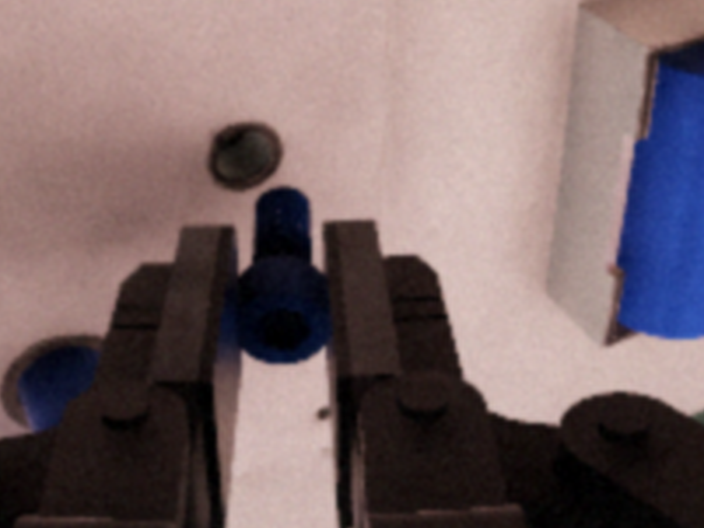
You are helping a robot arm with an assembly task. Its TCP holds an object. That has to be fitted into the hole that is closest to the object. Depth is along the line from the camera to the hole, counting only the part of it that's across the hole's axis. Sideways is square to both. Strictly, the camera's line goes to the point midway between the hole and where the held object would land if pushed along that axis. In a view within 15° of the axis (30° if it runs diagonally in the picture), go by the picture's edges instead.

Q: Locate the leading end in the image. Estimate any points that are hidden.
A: [282, 207]
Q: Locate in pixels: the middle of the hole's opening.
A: [244, 156]
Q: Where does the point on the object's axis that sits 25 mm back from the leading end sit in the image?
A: [281, 315]
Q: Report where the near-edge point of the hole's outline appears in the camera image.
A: [230, 137]
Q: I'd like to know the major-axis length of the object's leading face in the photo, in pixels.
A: 56 px
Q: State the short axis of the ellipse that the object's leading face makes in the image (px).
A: 45 px
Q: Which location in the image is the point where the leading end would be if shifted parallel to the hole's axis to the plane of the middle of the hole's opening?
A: [253, 168]
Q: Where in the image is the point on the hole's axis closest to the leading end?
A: [272, 194]
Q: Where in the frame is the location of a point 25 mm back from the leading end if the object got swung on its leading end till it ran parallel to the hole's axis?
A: [356, 304]
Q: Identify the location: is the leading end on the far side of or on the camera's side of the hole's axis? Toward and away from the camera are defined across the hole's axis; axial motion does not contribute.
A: far side
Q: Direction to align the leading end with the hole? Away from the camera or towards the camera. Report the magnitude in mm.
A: towards, 3 mm
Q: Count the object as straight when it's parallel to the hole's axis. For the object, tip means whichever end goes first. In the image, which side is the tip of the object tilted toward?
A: Right
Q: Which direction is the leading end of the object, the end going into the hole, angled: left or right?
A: right
